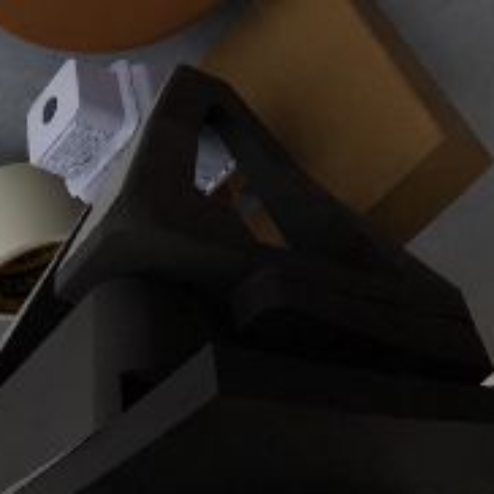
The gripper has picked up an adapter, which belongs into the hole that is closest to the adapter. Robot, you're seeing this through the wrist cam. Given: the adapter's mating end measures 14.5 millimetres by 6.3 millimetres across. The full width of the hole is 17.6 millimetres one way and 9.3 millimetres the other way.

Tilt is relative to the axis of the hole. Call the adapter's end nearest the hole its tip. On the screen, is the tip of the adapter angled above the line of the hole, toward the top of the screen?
Yes
